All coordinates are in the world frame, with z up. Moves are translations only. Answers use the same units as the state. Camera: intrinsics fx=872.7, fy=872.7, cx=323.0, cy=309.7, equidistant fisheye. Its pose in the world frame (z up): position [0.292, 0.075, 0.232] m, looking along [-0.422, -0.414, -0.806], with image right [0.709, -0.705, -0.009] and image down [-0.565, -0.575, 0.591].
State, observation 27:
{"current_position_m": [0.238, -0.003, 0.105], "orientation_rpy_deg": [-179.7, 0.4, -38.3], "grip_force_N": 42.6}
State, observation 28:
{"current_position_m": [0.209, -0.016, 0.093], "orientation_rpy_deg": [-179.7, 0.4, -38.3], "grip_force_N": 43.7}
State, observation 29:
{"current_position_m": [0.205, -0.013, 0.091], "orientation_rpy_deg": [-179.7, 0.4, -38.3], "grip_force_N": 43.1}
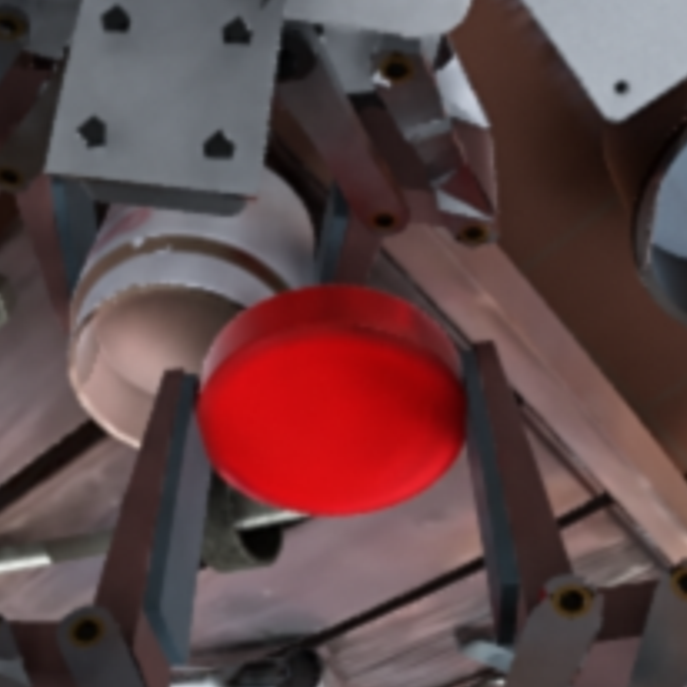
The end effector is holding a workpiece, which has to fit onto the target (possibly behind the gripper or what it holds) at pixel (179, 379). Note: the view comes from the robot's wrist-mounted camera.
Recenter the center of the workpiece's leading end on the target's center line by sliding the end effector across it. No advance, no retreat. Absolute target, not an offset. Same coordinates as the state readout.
[0.181, 0.011, 0.091]
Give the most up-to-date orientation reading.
[-179.7, 0.4, -38.3]
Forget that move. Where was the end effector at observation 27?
[0.238, -0.003, 0.105]
